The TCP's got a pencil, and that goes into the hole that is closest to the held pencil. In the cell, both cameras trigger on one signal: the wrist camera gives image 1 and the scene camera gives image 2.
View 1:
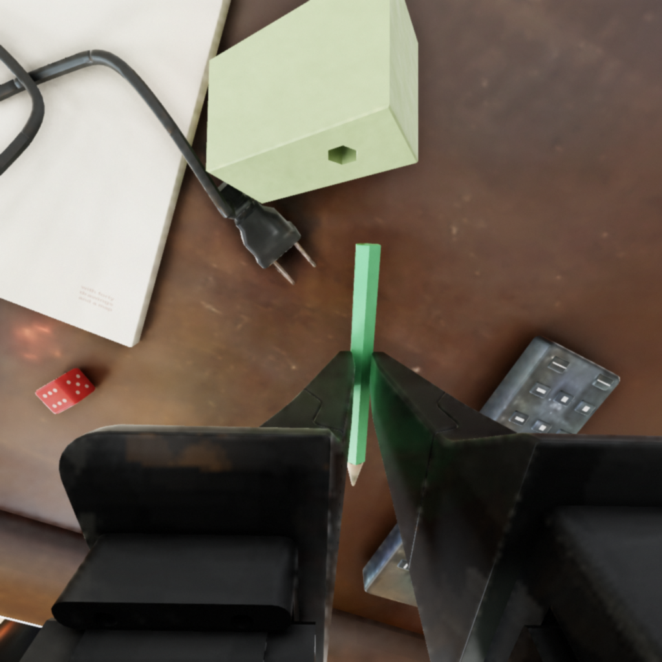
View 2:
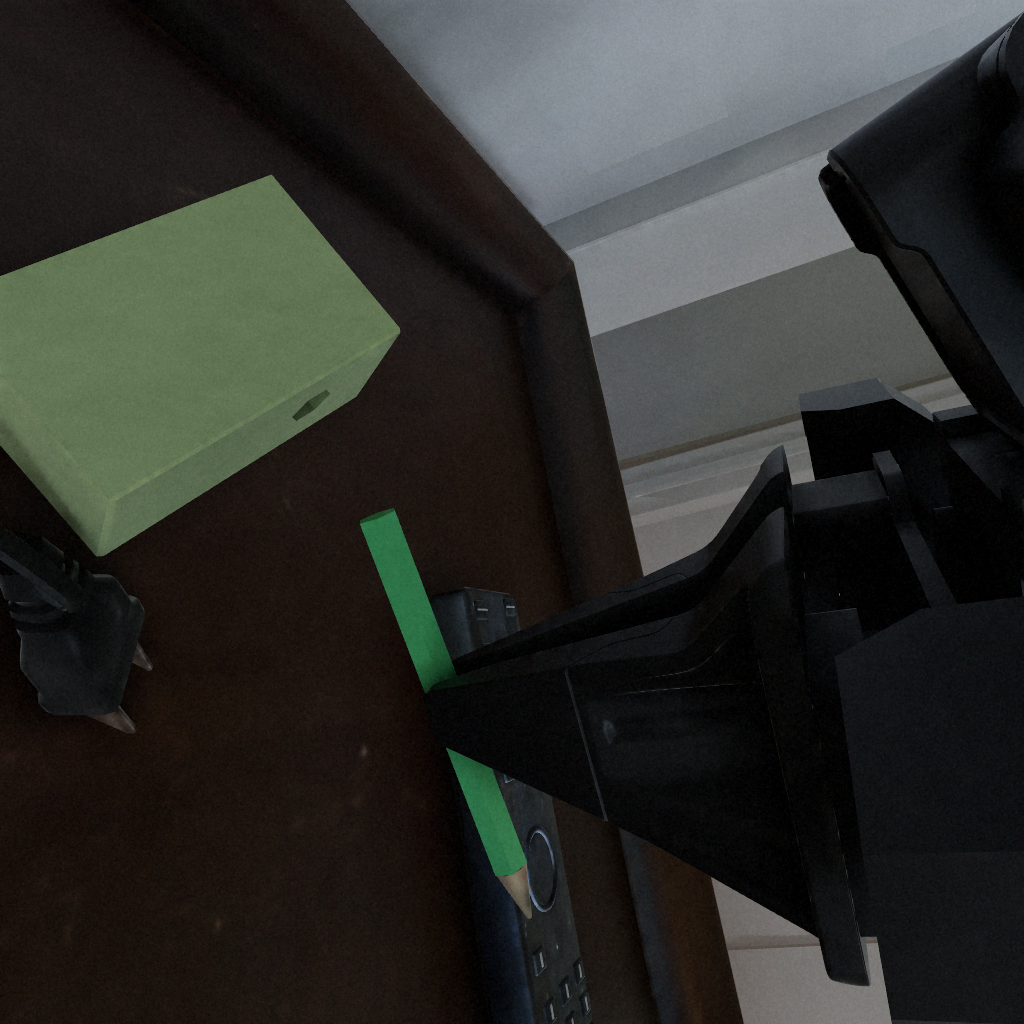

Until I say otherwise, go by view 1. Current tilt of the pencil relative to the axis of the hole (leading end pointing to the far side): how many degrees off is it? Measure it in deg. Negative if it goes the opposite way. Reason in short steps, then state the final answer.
If it were straight, the pencil would be seen about 72° from end-on
It's seen about 94° from end-on
Its back end leans 94 - 72 = 22° to the far side, so its leading end points to the near side
Answer: -22

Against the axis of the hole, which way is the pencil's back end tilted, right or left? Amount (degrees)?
Left, 2°

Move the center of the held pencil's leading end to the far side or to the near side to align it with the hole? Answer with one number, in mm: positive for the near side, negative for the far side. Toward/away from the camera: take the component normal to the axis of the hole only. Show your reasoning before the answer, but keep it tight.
View 1: leading end at (368, 244), hole at (342, 155)
View 2: leading end at (376, 515), hole at (311, 405)
Let g be the gap along the axis, d the offset away from view 1's camera, and s the offset to the right in view 1
s ≈ 7.2 mm
In view 1 it looks 22.6 mm out along the axis: 0.86 g + 0.51 d - 0.02 s = 22.6
In view 2 it looks -3.8 mm across the axis (right is positive): -0.82 d + 0.57 s = -3.8
Solving: g = 20.7 mm, d = 9.6 mm
Answer: 9.6
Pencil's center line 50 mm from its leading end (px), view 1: (358, 396)
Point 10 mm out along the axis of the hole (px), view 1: (342, 192)
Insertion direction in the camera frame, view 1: [0.01, -1.00, 0.05]
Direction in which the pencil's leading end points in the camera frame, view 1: [0.03, -0.94, -0.33]
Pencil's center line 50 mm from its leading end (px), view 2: (467, 752)
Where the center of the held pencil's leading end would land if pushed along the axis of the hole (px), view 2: (303, 428)
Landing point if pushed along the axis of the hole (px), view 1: (368, 174)

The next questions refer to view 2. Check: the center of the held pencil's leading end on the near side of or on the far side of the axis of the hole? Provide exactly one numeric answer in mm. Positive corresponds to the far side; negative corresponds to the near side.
11.5

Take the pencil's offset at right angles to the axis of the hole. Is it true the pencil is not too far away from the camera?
No

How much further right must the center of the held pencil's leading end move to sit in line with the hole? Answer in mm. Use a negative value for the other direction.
3.7

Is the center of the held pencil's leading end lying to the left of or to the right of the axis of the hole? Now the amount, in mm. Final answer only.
Left, 3.7 mm
